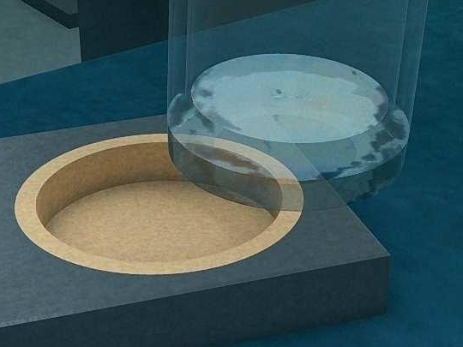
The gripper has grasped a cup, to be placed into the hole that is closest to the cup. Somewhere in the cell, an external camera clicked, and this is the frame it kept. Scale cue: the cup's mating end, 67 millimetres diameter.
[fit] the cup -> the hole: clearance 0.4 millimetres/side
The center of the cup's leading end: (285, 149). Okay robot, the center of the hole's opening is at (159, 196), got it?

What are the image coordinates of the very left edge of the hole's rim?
(36, 197)
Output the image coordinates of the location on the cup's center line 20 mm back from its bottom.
(290, 86)
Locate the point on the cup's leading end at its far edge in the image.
(280, 96)
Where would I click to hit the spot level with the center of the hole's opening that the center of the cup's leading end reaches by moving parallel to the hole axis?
(284, 171)
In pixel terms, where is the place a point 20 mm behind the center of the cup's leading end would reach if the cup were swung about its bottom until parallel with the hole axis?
(286, 84)
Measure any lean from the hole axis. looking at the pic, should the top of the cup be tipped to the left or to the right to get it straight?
left
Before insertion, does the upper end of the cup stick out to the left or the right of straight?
right
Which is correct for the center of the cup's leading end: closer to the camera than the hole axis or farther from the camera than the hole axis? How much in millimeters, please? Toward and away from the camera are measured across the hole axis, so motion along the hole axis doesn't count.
14 mm farther
